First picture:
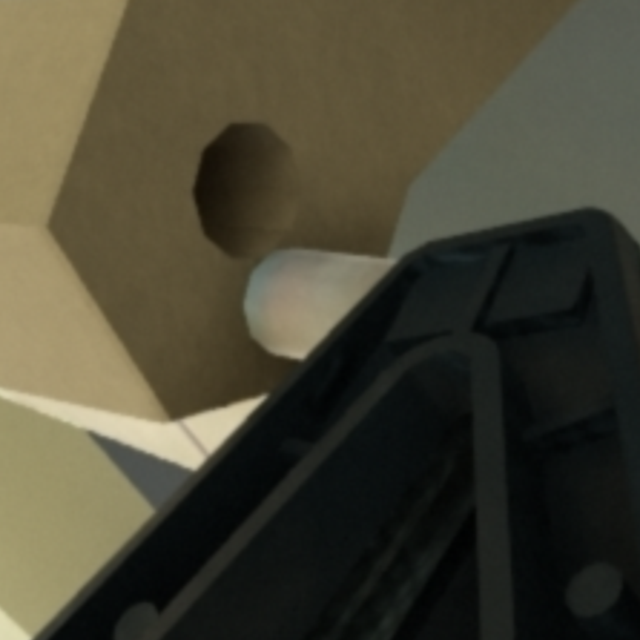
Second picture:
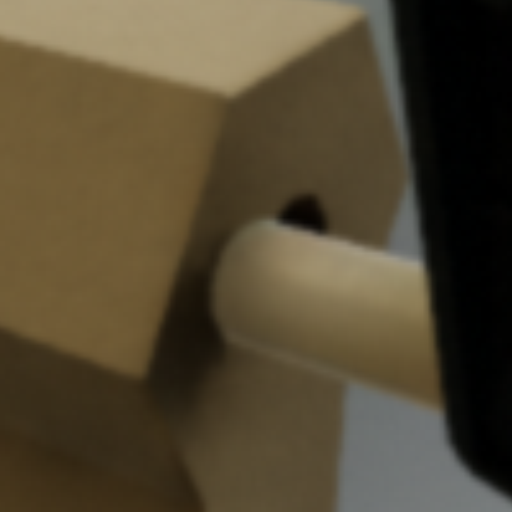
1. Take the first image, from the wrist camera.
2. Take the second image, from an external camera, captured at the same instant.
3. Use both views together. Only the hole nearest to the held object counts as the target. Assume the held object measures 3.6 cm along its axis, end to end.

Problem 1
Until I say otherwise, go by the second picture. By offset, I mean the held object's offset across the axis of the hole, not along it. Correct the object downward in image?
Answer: No
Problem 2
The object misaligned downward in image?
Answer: Yes
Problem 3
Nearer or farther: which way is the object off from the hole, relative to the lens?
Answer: Nearer
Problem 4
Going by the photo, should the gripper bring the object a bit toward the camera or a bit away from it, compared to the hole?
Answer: A bit away from the camera, 8 mm.
